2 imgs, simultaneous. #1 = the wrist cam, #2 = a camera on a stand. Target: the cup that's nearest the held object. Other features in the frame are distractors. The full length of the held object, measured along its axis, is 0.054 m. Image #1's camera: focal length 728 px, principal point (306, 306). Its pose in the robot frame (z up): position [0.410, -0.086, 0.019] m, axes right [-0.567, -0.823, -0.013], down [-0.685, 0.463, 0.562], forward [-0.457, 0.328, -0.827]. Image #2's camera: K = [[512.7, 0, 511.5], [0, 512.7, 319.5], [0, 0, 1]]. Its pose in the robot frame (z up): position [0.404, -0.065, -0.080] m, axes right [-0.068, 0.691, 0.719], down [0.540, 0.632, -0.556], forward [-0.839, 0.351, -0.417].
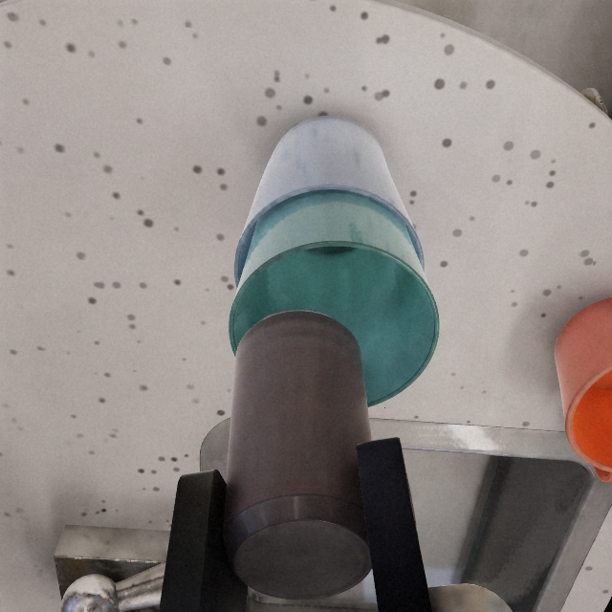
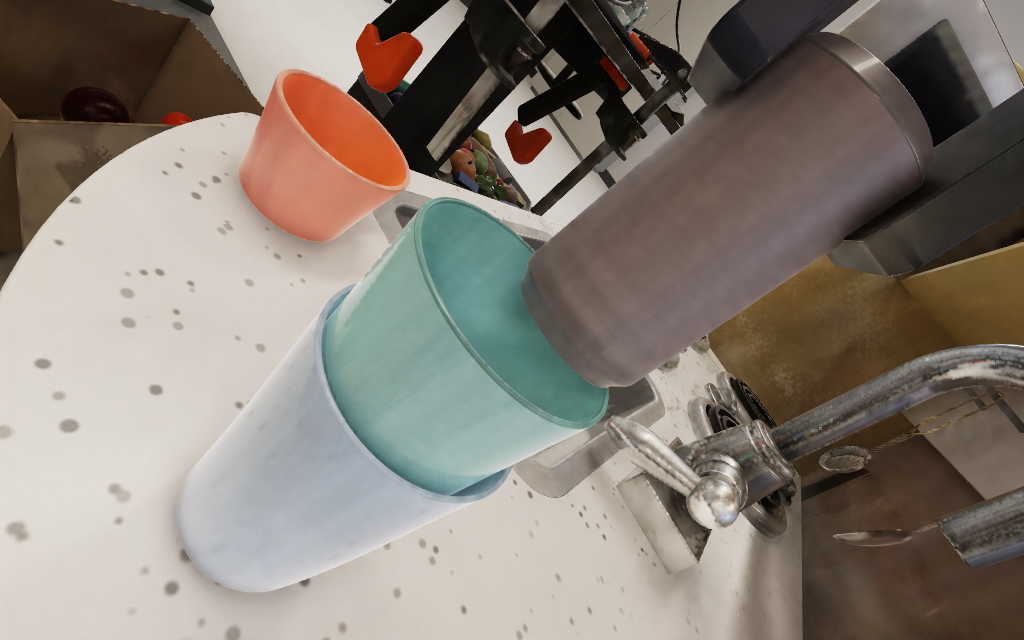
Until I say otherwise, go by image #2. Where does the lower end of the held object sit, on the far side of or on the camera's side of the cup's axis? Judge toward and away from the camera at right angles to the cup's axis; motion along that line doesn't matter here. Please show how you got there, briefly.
Image #2: leading end at (566, 330), cup at (522, 305)
Image #1: leading end at (298, 349), cup at (333, 332)
Let g be the gap along the axis, d the offset away from image #2's camera, and s the offset downward in image #2
s ≈ 8.2 mm
In image #2 it looks 3.4 mm out along the axis: 0.92 g + 0.39 d - 0.02 s = 3.4
In image #1 it looks 3.4 mm out along the axis: 0.59 g + 0.8 d + 0.1 s = 3.4
Solving: g = 3.6 mm, d = 0.5 mm
Answer: Far side
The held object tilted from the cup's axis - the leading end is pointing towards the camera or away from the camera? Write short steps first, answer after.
If it were straight, the held object would be seen about 70° from end-on
It's seen about 74° from end-on
Its back end leans 74 - 70 = 4° away from the camera, so its leading end points towards the camera
Answer: Towards
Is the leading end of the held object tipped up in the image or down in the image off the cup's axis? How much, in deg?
Down, 1°
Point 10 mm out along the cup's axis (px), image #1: (334, 360)
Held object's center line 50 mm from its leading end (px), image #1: (302, 542)
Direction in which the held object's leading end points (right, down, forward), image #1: [-0.02, -0.62, 0.79]
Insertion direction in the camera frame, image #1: [0.01, -0.56, 0.83]
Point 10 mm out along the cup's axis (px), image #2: (565, 271)
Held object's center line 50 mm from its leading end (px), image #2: (839, 122)
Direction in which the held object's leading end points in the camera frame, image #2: [-0.73, 0.59, 0.35]
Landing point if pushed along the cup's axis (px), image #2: (550, 341)
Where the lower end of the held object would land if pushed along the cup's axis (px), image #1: (298, 339)
